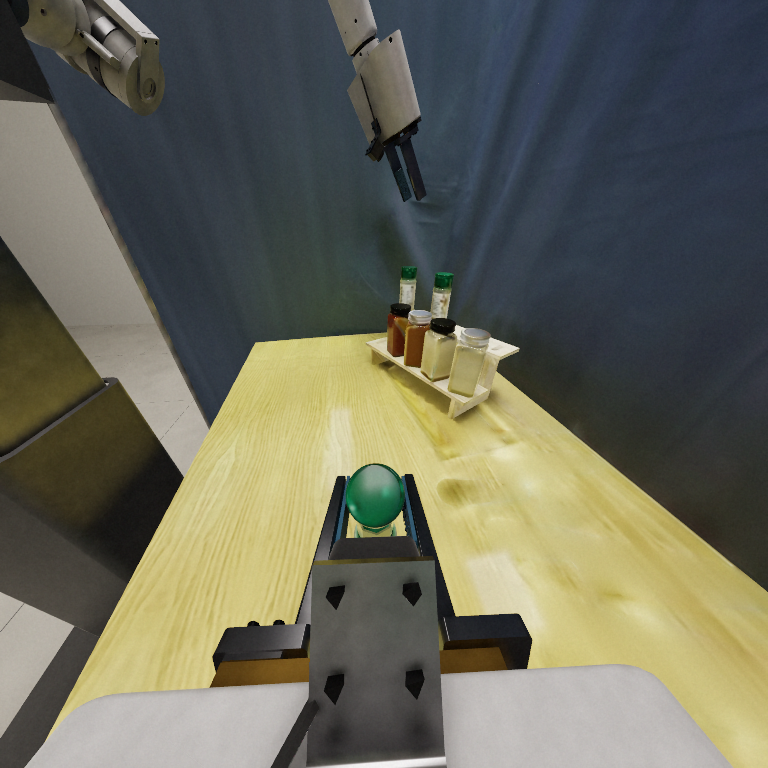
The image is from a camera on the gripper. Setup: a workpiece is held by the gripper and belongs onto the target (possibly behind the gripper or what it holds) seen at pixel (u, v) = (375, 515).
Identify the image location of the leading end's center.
[375, 498]

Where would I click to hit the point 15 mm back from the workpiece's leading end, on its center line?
[375, 495]

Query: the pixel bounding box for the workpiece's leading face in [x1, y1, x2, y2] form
[349, 471, 401, 528]

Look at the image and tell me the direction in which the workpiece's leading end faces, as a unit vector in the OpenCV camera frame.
[-0.03, 0.54, 0.84]

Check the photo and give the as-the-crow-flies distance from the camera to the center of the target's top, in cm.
21.4 cm

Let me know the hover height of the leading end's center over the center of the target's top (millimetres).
34.9 mm

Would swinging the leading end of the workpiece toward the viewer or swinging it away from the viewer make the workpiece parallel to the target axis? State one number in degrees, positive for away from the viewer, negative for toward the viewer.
-25

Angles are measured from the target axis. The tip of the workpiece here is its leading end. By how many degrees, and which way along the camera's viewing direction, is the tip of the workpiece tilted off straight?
25° away from the camera

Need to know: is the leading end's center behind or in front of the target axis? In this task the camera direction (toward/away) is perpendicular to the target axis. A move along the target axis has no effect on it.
in front
